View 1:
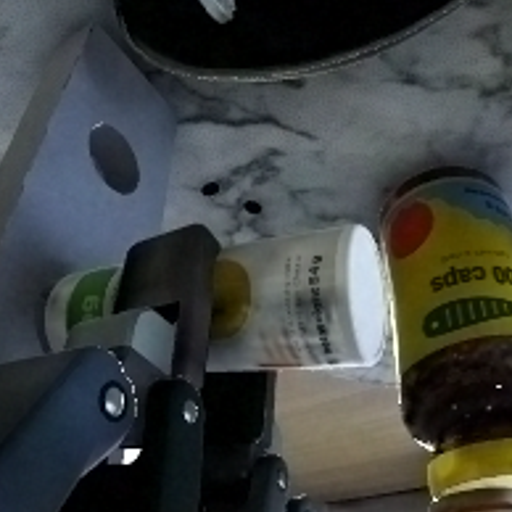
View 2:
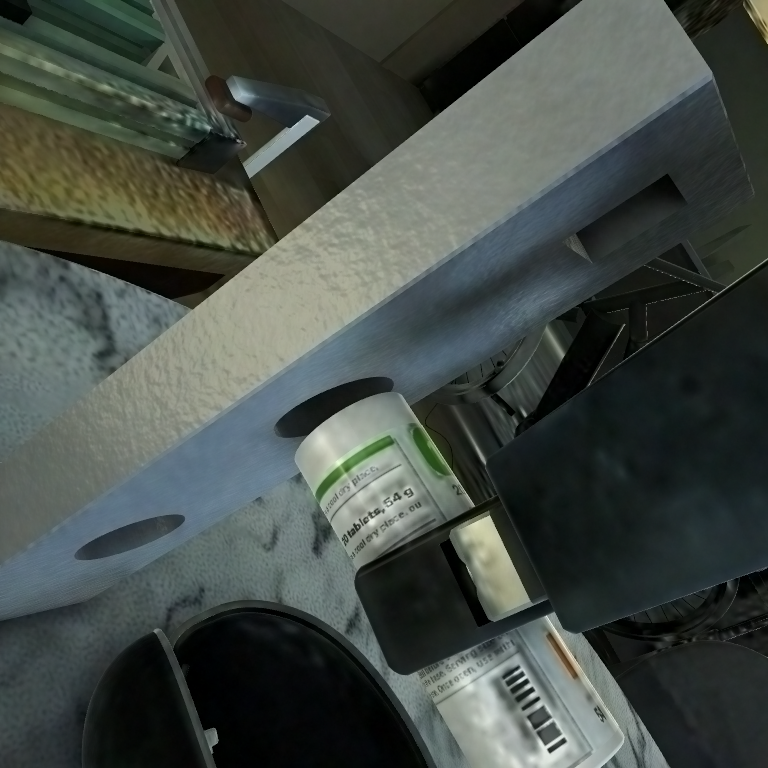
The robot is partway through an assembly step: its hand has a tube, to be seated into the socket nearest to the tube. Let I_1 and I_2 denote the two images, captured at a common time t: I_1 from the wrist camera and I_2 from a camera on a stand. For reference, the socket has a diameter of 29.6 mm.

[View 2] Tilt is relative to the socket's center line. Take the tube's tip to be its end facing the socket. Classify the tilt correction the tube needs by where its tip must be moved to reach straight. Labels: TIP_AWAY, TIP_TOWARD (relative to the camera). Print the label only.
TIP_TOWARD
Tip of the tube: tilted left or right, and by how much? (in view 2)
Left by 7.9°
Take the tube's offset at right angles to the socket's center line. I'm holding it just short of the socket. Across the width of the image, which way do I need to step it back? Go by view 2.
To the left.
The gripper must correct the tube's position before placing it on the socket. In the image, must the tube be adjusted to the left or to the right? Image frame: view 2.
To the left
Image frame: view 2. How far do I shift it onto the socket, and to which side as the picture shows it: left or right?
1.3 mm to the left
